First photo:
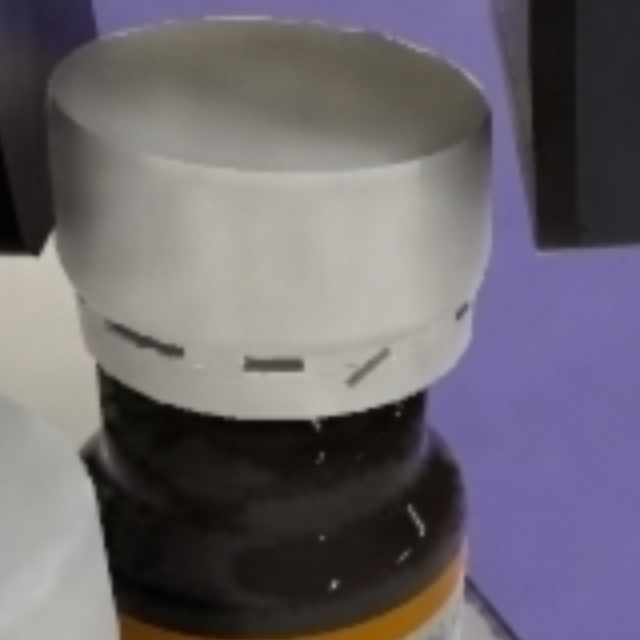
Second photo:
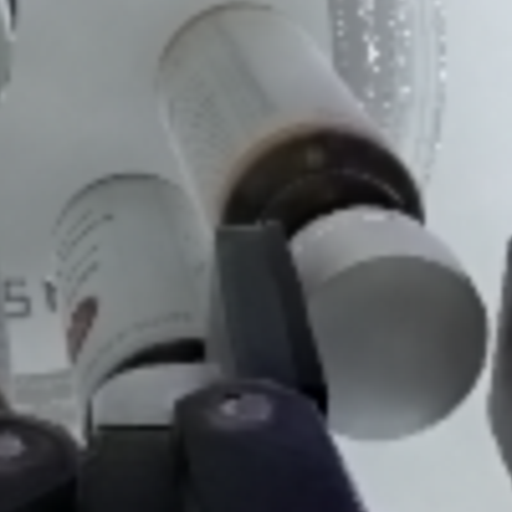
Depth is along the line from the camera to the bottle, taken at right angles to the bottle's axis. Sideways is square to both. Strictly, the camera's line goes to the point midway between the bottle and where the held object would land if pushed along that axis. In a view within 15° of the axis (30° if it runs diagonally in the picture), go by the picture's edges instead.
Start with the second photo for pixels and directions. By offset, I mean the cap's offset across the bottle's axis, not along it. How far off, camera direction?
2.2 mm too far from the camera.
